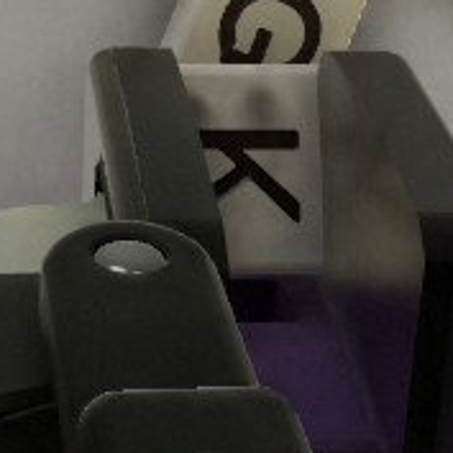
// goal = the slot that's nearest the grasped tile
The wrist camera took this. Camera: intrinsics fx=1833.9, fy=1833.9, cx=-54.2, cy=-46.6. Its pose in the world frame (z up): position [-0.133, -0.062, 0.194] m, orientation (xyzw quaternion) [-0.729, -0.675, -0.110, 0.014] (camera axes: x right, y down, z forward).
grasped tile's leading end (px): (235, 274)
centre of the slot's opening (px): (179, 299)
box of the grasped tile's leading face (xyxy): [128, 273, 345, 275]
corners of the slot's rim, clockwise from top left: (53, 277), (277, 280), (306, 322), (73, 321)
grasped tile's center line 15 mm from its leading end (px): (231, 110)
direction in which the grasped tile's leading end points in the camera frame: [0.00, 0.99, -0.15]
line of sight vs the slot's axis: 61°
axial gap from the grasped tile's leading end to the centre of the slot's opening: 3.5 mm
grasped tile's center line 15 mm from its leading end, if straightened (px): (263, 126)
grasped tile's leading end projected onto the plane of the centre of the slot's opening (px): (228, 307)

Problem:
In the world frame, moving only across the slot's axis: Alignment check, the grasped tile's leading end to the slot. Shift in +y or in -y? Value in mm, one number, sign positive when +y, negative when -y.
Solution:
-4.4

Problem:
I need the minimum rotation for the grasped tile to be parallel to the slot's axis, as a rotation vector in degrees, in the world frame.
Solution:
[4, 28, -1]

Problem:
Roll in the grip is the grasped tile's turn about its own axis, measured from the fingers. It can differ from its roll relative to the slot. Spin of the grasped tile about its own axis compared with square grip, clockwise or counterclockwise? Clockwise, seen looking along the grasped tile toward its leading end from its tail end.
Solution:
clockwise

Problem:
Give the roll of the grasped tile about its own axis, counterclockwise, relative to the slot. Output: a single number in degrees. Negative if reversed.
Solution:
-13

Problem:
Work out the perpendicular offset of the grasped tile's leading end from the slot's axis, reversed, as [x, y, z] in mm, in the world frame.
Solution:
[-0.9, -4.4, -1.1]

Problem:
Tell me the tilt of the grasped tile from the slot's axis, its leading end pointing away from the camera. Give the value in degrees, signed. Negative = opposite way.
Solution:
-26

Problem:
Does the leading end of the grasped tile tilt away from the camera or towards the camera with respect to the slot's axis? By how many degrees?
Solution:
towards, 26°
